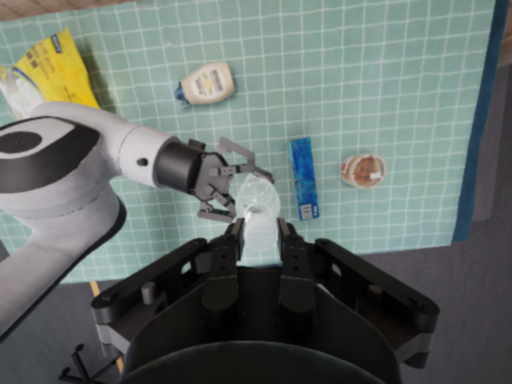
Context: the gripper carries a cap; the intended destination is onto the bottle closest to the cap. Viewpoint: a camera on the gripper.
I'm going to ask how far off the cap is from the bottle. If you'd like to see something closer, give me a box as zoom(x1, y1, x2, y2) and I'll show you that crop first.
zoom(220, 190, 320, 290)
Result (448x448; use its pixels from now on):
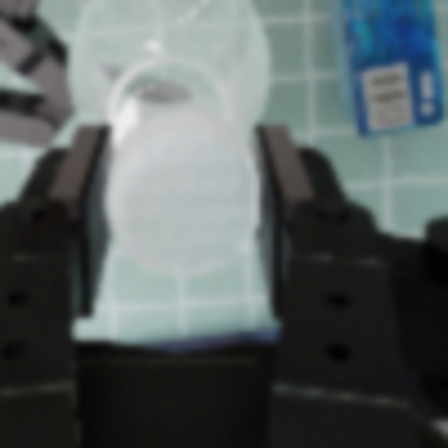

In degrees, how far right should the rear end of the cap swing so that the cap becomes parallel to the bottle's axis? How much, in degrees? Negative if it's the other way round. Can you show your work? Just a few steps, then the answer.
Leading end at (182,176)
10 mm back along its center line: (182,199)
If it were straight, that would be at (183,199)
The difference has a component of 0.7 px left
At about 5.14 px/mm, that's 0.7 / 5.14 = 0.1 mm
Its rear end leans asin(0.1 / 10) = 1° that way, so its leading end points right
Final answer: 1

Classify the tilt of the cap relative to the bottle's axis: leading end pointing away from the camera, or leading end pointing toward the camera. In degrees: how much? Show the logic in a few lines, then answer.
Leading end at (182,176)
10 mm back along its center line: (182,199)
If it were straight, that would be at (183,199)
The difference has a component of 0.3 px toward the camera
At about 4.72 px/mm, that's 0.3 / 4.72 = 0.1 mm
Its rear end leans asin(0.1 / 10) = 1° that way, so its leading end points away from the camera
Final answer: 1° away

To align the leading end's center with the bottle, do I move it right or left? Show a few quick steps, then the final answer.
Leading end at (182,176), bottle at (170,136)
Gap along the axis ≈ 17.0 mm
Pushed straight on, it lands at (181,144)
Its miss has a component of 11.0 px right
Scale that way ≈ 4.36 px/mm
Offset = 11.0 / 4.36 = 2.5 mm
Final answer: left

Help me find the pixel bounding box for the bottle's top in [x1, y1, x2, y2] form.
[113, 81, 227, 188]

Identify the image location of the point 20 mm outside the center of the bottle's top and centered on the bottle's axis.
(170,174)

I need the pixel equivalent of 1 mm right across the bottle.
4.4

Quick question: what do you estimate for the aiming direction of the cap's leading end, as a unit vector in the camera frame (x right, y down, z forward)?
[0.03, -0.22, 0.98]
